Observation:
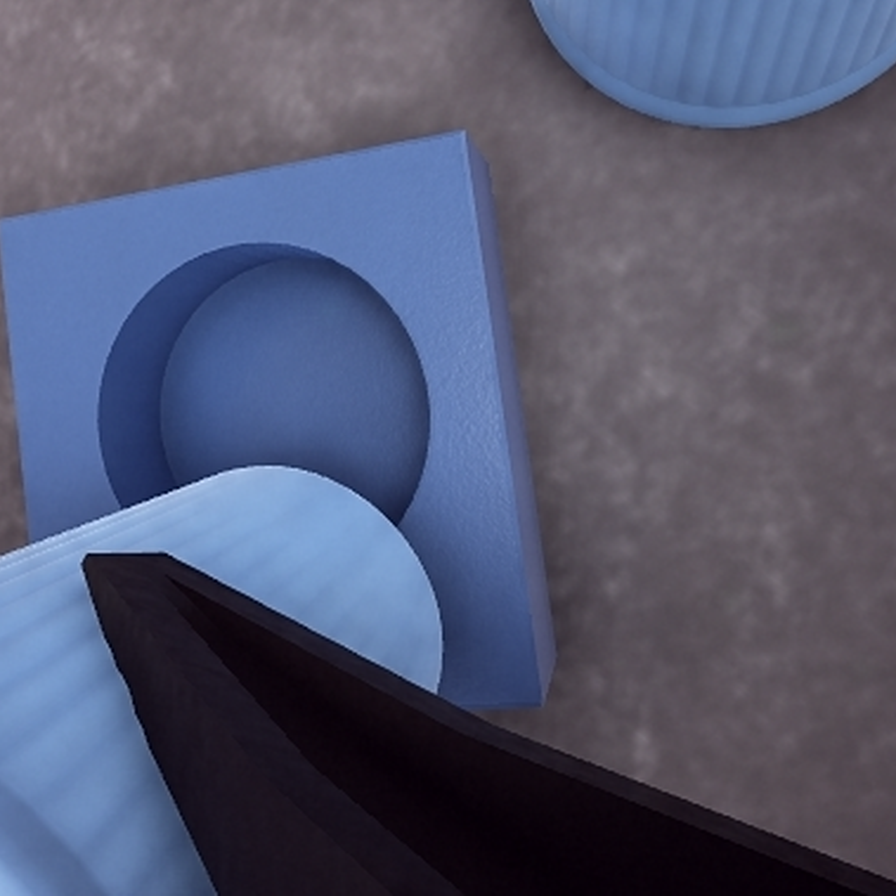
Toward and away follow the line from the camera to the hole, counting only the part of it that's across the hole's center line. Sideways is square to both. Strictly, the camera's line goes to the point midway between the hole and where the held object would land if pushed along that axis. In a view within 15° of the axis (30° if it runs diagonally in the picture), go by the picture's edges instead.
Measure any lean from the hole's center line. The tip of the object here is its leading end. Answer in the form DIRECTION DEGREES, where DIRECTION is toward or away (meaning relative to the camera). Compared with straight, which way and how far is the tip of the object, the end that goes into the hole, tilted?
toward 9
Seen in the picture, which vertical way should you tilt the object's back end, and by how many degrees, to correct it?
Up, 9°
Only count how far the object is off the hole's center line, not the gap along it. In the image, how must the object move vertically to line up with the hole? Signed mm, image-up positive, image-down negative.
+34.2 mm
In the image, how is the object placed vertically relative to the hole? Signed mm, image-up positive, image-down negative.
-34.2 mm
